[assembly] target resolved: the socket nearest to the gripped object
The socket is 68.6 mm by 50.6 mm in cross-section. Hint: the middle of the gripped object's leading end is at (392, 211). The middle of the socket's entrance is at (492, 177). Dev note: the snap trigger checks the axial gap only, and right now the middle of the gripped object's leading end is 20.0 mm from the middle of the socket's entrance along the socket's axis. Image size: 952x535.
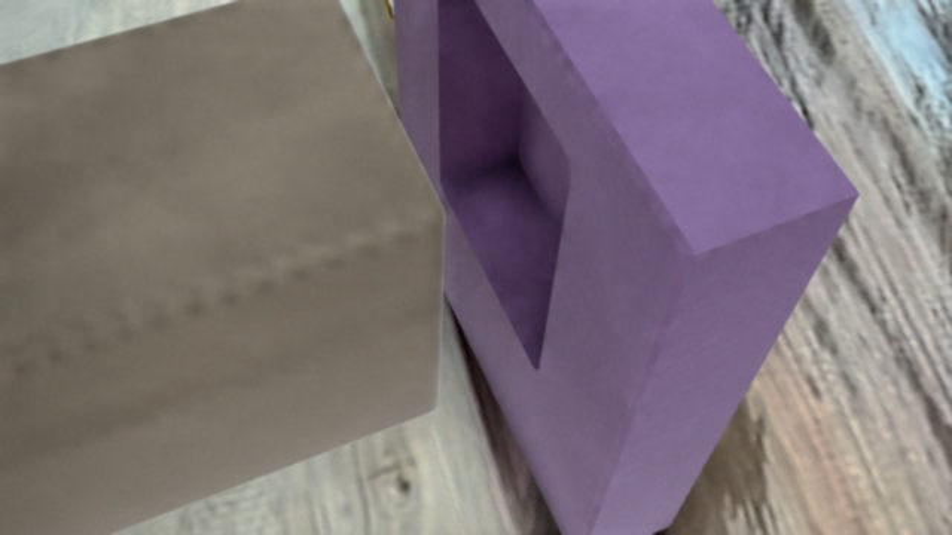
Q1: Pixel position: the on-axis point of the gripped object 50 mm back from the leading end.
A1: (103, 307)
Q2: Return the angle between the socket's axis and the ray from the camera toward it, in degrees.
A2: 74°
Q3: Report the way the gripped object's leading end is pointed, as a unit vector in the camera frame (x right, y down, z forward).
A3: [0.92, -0.32, 0.24]
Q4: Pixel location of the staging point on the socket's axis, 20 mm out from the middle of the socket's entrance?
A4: (388, 212)
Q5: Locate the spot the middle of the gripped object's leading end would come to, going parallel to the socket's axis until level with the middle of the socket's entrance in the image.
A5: (497, 176)
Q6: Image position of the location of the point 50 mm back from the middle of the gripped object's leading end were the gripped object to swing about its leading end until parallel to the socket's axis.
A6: (104, 309)
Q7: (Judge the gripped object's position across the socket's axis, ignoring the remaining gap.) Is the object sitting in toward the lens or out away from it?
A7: in
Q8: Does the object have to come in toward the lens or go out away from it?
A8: out
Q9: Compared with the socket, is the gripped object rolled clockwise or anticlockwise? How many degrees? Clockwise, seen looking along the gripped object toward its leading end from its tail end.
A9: Clockwise, 1°
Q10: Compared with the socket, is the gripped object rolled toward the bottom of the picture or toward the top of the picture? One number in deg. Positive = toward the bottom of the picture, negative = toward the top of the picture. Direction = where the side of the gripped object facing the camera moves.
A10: +1
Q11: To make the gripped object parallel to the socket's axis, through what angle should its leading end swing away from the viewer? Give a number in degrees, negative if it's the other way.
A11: 0
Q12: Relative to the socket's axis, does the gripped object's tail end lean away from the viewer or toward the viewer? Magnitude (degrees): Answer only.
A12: 0°
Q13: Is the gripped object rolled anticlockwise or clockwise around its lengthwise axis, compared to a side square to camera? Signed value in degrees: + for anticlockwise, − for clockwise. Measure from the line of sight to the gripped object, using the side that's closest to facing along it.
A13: +32
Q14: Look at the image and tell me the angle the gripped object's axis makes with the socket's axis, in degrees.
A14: 1°
